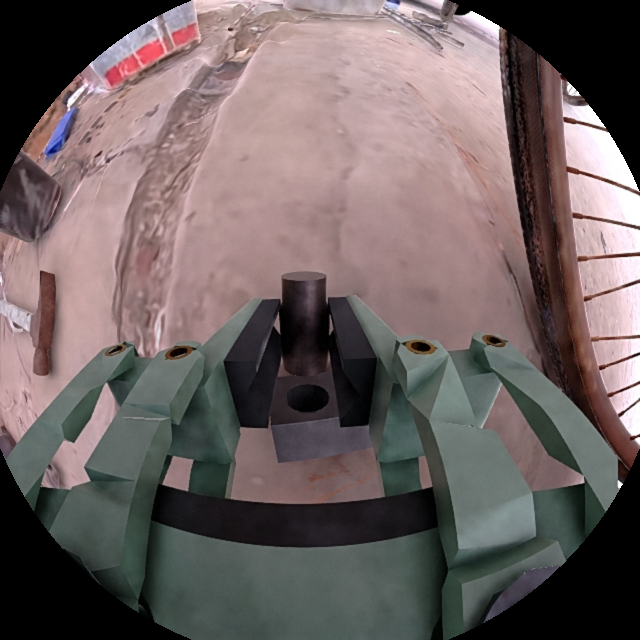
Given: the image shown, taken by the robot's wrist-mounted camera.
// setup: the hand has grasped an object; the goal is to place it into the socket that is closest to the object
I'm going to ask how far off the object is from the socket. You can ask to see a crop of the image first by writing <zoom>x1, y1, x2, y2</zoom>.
<zoom>210, 170, 470, 430</zoom>
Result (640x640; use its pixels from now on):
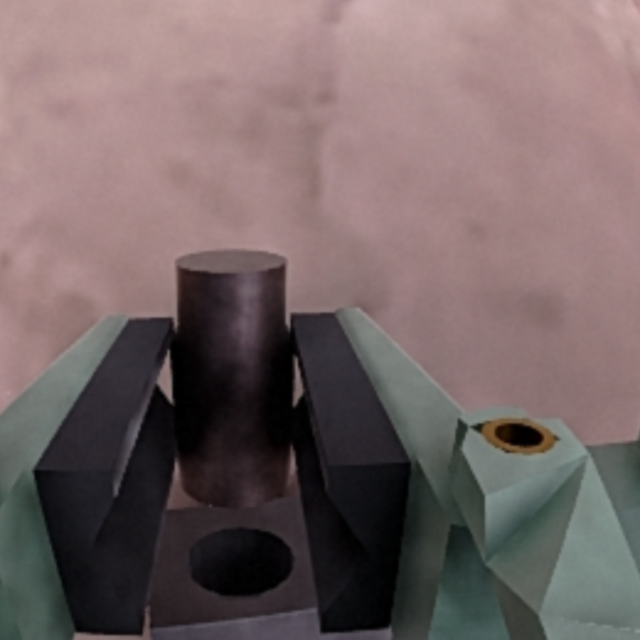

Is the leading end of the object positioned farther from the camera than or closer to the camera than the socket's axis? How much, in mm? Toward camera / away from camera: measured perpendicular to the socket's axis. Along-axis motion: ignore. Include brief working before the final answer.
Leading end at (235, 475), socket at (239, 559)
Gap along the axis ≈ 27.5 mm
Pushed straight in, it lands at (239, 590)
Its miss has a component of 30.3 px closer to the camera
Scale that way ≈ 3.12 px/mm
Offset = 30.3 / 3.12 = 9.7 mm
Answer: Closer, 9.7 mm

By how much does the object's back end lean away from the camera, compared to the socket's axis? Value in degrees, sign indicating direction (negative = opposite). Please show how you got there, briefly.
Leading end at (235, 475)
30 mm back along its center line: (231, 310)
If it were straight, that would be at (230, 309)
The difference has a component of 1.2 px closer to the camera
At about 1.71 px/mm, that's 1.2 / 1.71 = 0.7 mm
Its back end leans asin(0.7 / 30) = 1° that way, so its leading end points farther from the camera
Answer: -1

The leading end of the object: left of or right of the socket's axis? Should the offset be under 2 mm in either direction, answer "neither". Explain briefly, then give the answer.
Leading end at (235, 475), socket at (239, 559)
Gap along the axis ≈ 27.5 mm
Pushed straight in, it lands at (239, 590)
Its miss has a component of 1.8 px left
Scale that way ≈ 4.82 px/mm
Offset = 1.8 / 4.82 = 0.4 mm
Answer: neither

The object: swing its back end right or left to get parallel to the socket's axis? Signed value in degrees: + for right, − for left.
0
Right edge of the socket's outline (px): (294, 557)
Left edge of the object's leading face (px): (178, 476)
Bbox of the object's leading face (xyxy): [178, 446, 291, 508]
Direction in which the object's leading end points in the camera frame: [-0.01, 0.92, 0.38]
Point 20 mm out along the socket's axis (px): (237, 481)
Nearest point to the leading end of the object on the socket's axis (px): (236, 448)
